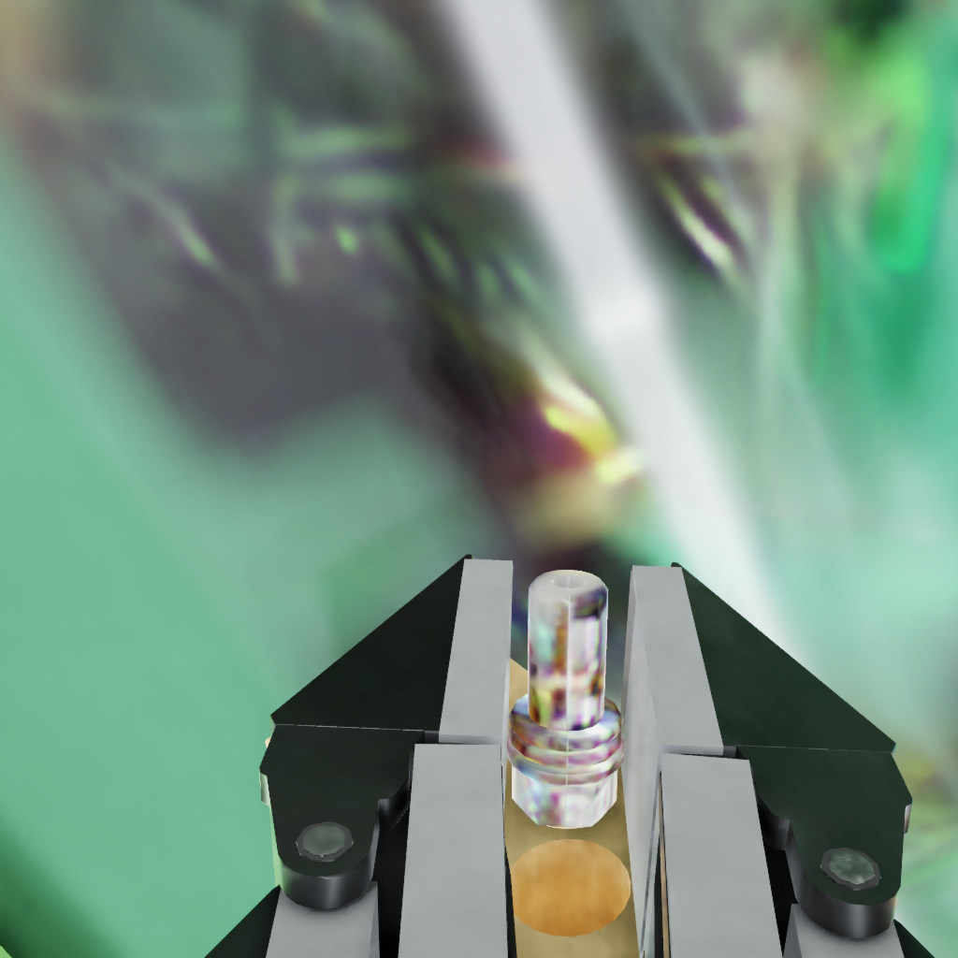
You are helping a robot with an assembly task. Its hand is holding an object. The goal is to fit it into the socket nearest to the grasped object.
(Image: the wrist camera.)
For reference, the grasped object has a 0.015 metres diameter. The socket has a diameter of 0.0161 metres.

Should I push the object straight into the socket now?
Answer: Not yet. Tilt the object's tail end 5 degrees left and 10 degrees towards the camera, pivoting on its leading end. Move the object 5 mm towards the camera. Then push it straight in.

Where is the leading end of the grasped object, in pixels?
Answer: [563, 804]

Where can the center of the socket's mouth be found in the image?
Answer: [567, 885]

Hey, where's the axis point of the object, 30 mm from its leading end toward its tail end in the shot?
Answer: [568, 589]

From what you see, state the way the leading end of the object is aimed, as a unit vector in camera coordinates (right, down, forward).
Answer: [0.00, 0.96, 0.29]

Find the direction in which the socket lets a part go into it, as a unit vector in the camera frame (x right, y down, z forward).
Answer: [0.10, 0.89, 0.45]

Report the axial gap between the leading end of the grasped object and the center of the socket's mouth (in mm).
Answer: 9 mm

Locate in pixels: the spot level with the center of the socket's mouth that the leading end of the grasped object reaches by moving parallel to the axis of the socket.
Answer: [568, 858]

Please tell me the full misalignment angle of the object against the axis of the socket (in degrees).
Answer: 11 degrees
